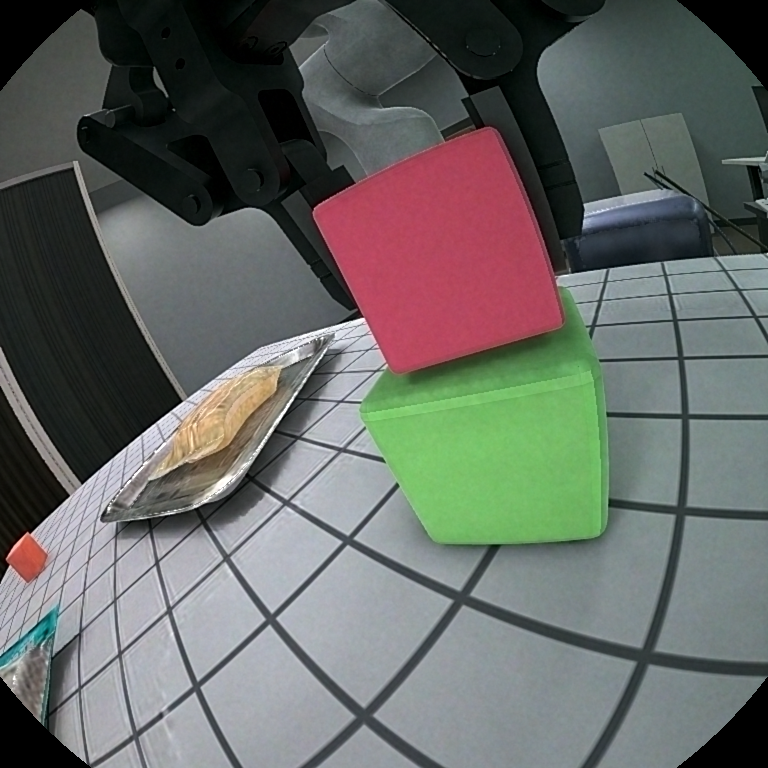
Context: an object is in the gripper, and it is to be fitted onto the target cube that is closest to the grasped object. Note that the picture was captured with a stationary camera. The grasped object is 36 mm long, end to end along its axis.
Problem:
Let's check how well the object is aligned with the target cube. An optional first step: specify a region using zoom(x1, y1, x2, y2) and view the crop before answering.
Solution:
zoom(320, 170, 720, 570)
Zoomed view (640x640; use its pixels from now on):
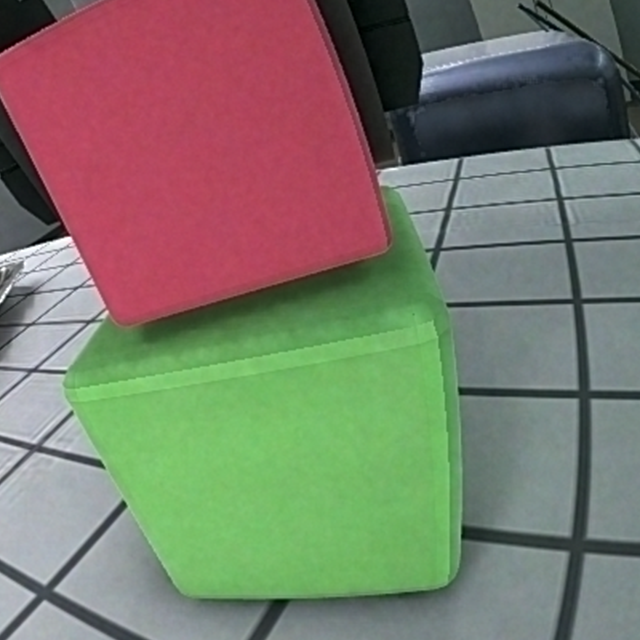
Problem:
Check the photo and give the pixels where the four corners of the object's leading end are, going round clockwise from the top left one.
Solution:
x=161, y=237, x=347, y=177, x=398, y=253, x=115, y=335
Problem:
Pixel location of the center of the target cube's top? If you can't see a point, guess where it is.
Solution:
x=251, y=260
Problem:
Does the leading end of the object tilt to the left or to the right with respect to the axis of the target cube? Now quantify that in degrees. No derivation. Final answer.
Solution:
0°
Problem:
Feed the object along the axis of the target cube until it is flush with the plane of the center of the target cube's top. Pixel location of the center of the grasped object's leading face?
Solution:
x=258, y=259
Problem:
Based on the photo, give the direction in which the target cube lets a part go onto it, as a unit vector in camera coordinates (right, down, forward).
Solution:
[0.42, 0.83, 0.37]
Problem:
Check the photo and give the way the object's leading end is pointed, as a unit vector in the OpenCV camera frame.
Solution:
[0.42, 0.82, 0.38]
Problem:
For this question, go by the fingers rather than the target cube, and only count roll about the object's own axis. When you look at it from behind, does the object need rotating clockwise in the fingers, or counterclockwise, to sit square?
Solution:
clockwise
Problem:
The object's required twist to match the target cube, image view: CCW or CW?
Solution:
CW
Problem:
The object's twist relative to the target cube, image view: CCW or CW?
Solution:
CCW
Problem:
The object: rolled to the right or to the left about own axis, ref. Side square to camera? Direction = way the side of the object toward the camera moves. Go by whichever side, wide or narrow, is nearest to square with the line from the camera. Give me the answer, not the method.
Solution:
left
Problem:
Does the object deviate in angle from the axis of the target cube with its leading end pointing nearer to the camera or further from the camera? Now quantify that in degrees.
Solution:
further, 1°
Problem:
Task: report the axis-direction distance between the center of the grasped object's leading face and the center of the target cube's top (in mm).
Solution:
3 mm
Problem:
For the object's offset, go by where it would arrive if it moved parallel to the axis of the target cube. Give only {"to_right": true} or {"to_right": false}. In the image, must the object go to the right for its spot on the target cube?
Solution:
{"to_right": false}
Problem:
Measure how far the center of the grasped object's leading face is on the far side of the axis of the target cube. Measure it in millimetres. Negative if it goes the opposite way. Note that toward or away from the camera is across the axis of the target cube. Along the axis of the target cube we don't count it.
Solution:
-1
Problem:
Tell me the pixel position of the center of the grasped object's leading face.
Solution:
x=252, y=241
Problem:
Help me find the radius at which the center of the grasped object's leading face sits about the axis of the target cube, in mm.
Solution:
1 mm
